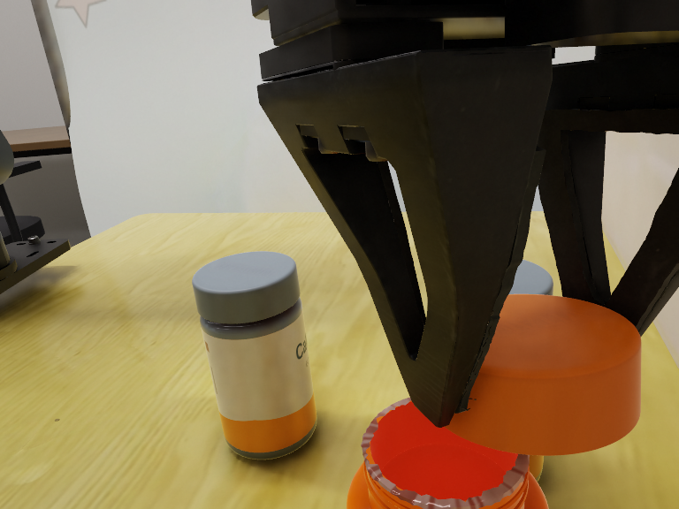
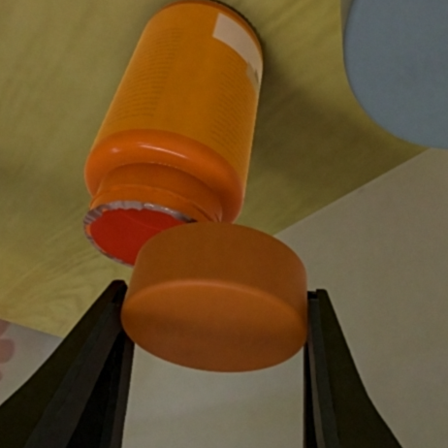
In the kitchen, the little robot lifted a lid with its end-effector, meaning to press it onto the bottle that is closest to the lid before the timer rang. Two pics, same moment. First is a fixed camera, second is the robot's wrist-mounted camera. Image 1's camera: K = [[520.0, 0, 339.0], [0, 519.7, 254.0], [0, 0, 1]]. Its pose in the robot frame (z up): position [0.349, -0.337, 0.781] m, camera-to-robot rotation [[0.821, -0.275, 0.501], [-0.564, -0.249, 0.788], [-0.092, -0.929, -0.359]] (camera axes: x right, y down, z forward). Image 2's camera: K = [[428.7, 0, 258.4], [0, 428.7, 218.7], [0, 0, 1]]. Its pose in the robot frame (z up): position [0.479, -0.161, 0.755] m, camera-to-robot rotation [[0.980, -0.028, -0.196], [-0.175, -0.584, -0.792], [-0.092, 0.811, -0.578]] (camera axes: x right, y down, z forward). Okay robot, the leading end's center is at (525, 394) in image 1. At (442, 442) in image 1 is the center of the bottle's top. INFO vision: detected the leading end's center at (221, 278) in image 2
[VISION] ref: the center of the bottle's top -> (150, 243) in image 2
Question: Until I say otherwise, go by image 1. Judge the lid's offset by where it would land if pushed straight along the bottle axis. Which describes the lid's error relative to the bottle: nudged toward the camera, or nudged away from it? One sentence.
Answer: It's nudged away from the camera.
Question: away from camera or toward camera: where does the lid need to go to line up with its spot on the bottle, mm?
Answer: toward camera, 11.5 mm
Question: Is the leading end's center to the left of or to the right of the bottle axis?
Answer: Right
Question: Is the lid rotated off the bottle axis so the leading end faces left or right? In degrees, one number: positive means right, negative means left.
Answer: +3.0
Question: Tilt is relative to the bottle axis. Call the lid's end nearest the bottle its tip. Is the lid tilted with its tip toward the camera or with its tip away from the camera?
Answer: It's tilted 6.8° with its tip toward the camera.
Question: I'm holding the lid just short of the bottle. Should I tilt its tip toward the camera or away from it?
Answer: Away from the camera.
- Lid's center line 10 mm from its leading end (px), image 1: (524, 358)
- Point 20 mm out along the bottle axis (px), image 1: (440, 373)
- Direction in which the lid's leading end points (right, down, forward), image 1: [0.11, 0.97, 0.24]
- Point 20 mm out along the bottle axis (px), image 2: (133, 305)
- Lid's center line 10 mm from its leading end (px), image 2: (217, 307)
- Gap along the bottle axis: 7.6 mm
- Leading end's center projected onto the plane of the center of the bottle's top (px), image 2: (225, 255)
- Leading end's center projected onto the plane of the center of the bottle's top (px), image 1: (524, 419)
